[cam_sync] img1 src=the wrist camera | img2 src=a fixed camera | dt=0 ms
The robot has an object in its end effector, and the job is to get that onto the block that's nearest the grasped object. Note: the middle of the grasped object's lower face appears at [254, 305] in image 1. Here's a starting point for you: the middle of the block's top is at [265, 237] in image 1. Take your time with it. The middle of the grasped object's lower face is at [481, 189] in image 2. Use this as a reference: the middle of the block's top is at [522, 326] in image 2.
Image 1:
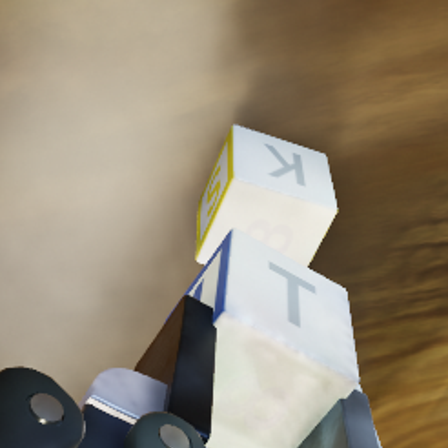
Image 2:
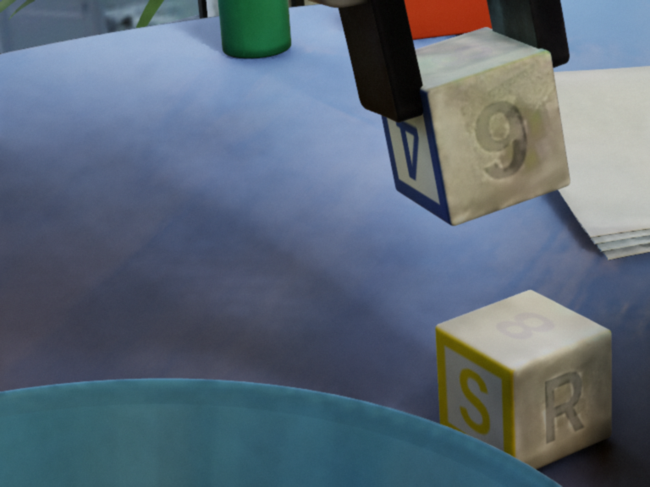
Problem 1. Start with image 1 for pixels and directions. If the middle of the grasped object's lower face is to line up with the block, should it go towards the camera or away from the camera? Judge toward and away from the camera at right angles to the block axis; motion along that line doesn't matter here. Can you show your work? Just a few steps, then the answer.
Image 1: leading end at [254, 305], block at [265, 237]
Image 2: leading end at [481, 189], block at [522, 326]
Let g be the gap along the axis, d the offset away from image 1's camera, and s the offset to the right in image 1
s ≈ -3.8 mm
In image 1 it looks 14.8 mm out along the axis: 0.6 g + 0.8 d + 0.01 s = 14.8
In image 2 it looks 30.7 mm out along the axis: 0.89 g - 0.2 d + 0.41 s = 30.7
Solving: g = 34.6 mm, d = -7.4 mm
Final answer: away
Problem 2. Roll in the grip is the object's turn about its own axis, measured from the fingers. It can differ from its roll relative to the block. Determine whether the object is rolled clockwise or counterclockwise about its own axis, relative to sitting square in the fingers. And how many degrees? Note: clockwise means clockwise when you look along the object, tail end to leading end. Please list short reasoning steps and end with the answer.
Across its leading end, its midline runs from [196, 273] to [310, 335]
Square in the fingers, that would run from [196, 273] to [310, 335]
So it's rolled about 0°
Final answer: 0°
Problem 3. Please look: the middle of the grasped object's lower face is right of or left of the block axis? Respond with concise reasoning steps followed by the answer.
Leading end at [254, 305], block at [265, 237]
Gap along the axis ≈ 34.7 mm
Pushed straight on, it lands at [249, 215]
Its miss has a component of 14.4 px left
Scale that way ≈ 3.84 px/mm
Offset = 14.4 / 3.84 = 3.8 mm
Final answer: left
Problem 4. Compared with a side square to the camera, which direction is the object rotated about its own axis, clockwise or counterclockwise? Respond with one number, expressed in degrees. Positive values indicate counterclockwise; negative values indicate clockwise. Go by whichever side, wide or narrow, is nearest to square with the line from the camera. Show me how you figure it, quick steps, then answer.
Across its leading end, its midline runs from [196, 273] to [310, 335]
Square to the camera, that would run from [187, 302] to [322, 307]
So it's rolled about 31° clockwise
Final answer: -31
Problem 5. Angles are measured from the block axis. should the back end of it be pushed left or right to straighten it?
right
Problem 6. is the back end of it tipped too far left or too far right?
left
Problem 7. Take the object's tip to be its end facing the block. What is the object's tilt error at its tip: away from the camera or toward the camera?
The tip is off by 7° away from the camera.
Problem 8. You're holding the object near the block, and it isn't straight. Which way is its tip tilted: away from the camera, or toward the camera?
away
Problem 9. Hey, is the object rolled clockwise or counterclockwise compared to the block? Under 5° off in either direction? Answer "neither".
clockwise
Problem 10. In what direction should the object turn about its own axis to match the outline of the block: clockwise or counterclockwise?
counterclockwise
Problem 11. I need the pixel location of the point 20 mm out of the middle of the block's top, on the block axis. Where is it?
[269, 286]
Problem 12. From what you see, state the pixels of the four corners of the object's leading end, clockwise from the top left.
[232, 223], [348, 288], [275, 379], [163, 320]
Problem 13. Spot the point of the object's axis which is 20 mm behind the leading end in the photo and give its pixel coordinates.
[253, 362]
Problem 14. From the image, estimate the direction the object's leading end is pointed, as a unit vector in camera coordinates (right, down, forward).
[0.05, -0.40, 0.92]
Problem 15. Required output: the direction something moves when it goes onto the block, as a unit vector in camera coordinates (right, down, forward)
[-0.01, -0.50, 0.87]
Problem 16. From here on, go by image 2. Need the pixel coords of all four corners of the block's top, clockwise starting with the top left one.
[432, 323], [530, 286], [614, 329], [513, 370]
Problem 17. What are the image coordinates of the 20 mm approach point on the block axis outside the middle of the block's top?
[520, 247]
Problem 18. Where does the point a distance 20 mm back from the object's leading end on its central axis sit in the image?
[467, 105]
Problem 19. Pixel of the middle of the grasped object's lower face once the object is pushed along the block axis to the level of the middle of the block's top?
[486, 327]
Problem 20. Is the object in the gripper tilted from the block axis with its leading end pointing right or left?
right
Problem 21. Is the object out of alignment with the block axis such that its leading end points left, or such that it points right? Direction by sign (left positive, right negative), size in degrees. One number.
-7
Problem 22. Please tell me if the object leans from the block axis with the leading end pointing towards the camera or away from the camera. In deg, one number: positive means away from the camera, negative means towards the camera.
-1
